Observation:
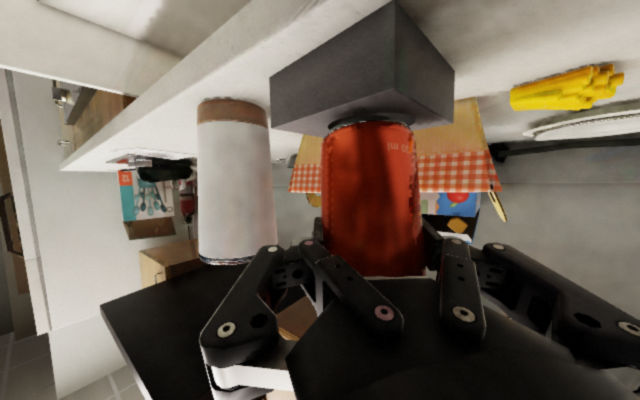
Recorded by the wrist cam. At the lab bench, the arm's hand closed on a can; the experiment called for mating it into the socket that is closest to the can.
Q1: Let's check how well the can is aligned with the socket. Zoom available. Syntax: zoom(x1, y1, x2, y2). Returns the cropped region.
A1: zoom(210, 0, 530, 320)
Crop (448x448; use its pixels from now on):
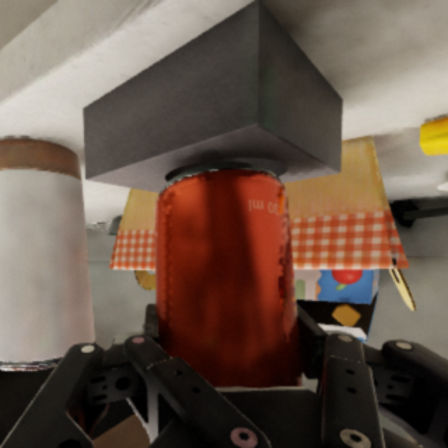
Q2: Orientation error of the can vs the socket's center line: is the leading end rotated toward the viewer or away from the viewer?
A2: Away
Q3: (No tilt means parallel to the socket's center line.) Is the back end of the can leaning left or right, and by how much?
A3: Right, 2.5°
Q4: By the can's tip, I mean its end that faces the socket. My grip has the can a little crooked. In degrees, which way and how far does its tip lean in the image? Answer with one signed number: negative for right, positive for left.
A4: 2.5°
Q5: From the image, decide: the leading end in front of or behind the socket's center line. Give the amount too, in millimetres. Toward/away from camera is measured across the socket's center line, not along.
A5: Hard to tell from this view: somewhere between 28.0 mm in front and 13.0 mm in front. I'd look again from closer, or from another side.
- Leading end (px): (217, 186)
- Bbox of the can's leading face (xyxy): [164, 159, 273, 206]
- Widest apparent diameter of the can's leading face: 109 px
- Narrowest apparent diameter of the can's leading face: 46 px
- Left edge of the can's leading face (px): (165, 192)
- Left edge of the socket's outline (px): (165, 180)
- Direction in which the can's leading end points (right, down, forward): [-0.02, -0.99, 0.15]
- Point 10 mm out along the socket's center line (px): (224, 193)
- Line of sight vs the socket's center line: 76.9 degrees
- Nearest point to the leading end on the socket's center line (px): (224, 192)
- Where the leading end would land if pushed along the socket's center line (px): (217, 168)
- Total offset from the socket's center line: 18.6 mm
